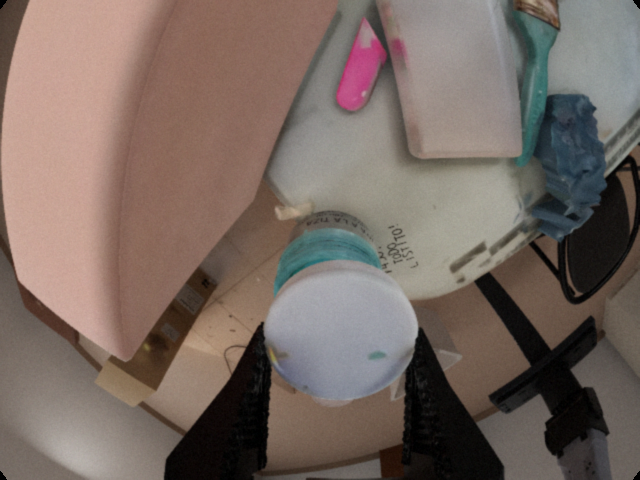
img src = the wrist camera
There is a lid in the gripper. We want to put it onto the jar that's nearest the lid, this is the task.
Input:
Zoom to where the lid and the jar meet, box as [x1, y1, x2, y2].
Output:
[210, 190, 440, 420]
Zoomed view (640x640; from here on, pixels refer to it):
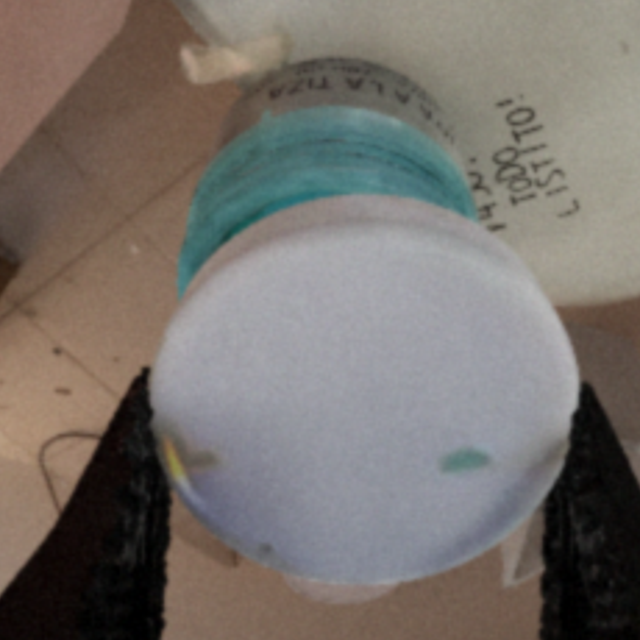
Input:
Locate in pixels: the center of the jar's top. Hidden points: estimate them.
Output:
(331, 315)
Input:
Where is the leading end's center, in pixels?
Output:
(363, 383)
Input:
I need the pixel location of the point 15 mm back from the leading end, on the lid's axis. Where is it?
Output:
(364, 430)
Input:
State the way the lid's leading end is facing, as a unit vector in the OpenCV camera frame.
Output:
[0.06, -0.19, 0.98]
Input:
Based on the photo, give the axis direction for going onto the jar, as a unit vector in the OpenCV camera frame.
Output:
[0.05, -0.41, 0.91]
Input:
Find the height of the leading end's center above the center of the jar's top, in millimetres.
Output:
30.1 mm
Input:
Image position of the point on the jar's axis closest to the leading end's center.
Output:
(328, 416)
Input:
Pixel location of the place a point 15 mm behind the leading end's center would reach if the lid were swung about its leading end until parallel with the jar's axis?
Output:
(364, 446)
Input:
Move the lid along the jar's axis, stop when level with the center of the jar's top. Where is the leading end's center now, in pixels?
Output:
(361, 284)
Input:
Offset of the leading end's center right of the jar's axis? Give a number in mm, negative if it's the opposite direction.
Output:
6.0
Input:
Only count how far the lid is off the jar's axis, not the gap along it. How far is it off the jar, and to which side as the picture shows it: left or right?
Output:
6.0 mm to the right
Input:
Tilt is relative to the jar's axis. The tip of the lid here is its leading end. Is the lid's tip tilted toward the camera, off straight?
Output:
No.
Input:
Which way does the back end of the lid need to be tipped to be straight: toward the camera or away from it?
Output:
The back end needs to be tipped away from the camera.
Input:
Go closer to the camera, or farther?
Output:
Farther.
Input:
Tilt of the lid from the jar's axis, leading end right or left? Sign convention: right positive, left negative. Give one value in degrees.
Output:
0
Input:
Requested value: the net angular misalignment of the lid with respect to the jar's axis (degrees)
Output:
13 deg
